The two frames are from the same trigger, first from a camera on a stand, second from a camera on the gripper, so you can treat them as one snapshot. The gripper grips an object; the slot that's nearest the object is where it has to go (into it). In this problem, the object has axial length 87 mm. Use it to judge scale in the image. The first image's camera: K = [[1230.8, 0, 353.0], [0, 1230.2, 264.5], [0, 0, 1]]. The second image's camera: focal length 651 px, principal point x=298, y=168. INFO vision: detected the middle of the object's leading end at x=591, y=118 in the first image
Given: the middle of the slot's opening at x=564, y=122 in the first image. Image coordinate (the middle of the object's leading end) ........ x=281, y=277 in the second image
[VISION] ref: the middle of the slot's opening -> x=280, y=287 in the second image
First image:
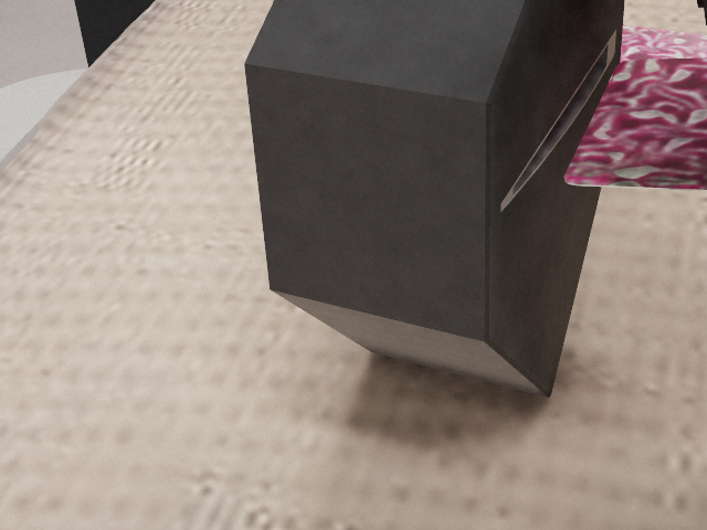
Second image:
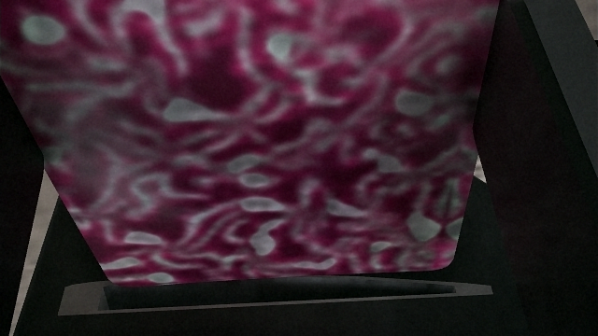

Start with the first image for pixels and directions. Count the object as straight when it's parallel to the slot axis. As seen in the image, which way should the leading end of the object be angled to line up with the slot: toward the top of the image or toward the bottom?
top
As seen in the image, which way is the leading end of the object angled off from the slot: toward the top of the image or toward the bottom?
bottom
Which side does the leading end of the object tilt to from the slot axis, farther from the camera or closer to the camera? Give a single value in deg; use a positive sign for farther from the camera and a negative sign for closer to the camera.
-1.2
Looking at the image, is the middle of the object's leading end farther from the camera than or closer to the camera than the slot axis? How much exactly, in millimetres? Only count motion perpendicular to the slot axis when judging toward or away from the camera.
1.2 mm closer
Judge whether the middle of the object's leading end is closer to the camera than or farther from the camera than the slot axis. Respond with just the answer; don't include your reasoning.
Closer
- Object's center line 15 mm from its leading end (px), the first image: x=664, y=119
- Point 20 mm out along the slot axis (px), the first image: x=657, y=138
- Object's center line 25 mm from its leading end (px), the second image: x=268, y=188
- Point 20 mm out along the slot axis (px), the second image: x=281, y=213
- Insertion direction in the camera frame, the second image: [-0.03, 0.72, 0.69]
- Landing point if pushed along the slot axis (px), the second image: x=281, y=297
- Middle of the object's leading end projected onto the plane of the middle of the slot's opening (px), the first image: x=564, y=113
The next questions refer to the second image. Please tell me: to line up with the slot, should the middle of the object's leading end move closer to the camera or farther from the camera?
Farther
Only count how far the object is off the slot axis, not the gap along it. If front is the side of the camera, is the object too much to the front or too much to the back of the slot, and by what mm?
Too much to the front, 2.3 mm.
